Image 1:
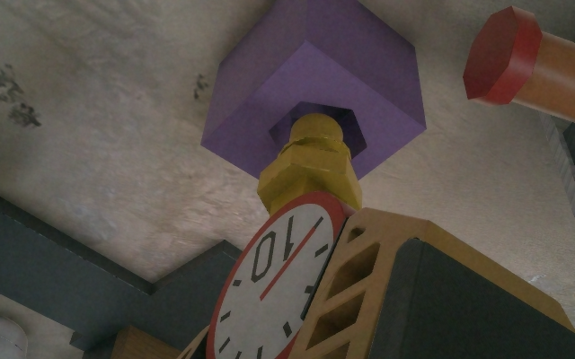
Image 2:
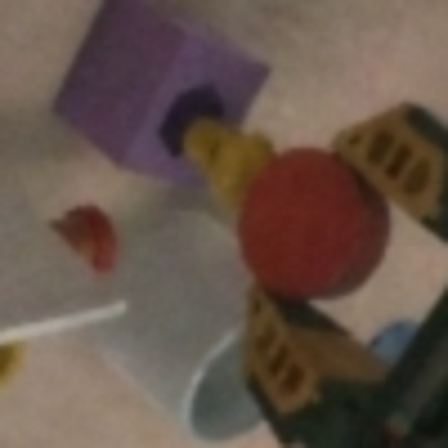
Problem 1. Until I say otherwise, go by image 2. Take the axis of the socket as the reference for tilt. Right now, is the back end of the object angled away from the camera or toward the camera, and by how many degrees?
Away from the camera, 2.6 degrees

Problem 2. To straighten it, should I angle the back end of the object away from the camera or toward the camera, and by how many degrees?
Toward the camera, 2.6 degrees

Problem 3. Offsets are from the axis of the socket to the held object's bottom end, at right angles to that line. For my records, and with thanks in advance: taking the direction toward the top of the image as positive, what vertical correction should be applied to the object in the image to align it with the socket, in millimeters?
+2.7 mm

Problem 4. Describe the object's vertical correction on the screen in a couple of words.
Move it up

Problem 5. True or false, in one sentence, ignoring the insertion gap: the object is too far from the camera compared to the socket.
True, it is too far from the camera.

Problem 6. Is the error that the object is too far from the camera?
Yes

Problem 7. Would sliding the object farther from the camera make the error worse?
Yes
